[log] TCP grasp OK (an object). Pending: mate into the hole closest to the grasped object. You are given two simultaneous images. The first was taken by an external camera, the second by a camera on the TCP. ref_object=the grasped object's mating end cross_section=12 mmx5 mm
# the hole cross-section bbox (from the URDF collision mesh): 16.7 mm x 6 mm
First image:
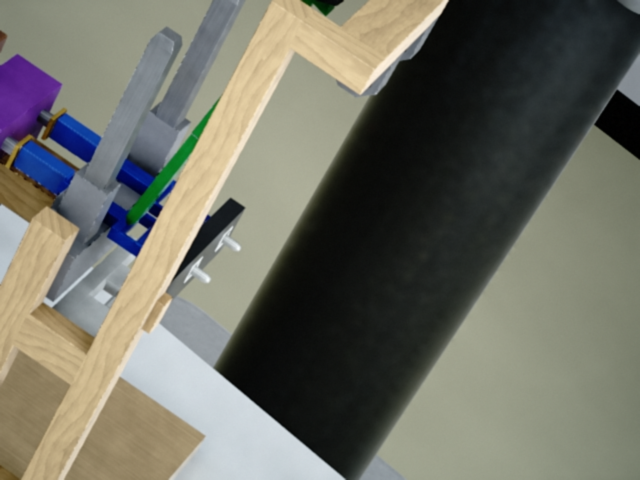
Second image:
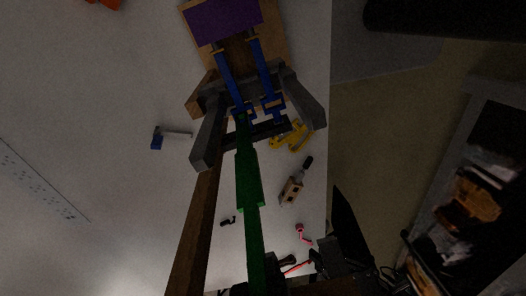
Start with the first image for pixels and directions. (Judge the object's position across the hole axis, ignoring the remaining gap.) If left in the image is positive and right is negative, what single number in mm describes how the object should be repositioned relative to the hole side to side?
-4.0 mm

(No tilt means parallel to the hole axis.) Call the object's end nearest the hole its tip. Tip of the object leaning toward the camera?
No

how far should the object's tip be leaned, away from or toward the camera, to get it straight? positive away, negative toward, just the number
-2°

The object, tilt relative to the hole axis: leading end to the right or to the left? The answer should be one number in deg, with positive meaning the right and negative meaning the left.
-9

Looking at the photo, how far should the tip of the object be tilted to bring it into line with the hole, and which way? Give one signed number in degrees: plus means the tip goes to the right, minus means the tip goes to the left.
9°

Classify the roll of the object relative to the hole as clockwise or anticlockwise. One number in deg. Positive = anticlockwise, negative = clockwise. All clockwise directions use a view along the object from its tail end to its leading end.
+1
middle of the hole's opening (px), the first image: (139, 226)
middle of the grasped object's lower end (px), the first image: (132, 219)
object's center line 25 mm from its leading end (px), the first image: (163, 180)
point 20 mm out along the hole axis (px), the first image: (158, 190)
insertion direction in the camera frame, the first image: [-0.42, 0.72, 0.56]
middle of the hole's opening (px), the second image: (244, 115)
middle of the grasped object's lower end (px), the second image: (241, 112)
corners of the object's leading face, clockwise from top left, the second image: (235, 112), (245, 109), (247, 111), (237, 115)
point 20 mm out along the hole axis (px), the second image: (244, 124)
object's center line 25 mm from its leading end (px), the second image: (243, 127)
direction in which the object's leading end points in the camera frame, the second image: [-0.14, -0.66, 0.74]
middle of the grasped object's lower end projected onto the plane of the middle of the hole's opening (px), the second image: (241, 111)
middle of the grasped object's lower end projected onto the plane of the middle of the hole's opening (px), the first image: (130, 222)

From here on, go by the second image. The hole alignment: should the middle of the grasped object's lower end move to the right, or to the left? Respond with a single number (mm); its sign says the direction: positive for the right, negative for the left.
+2.4

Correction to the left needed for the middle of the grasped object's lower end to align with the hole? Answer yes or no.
no
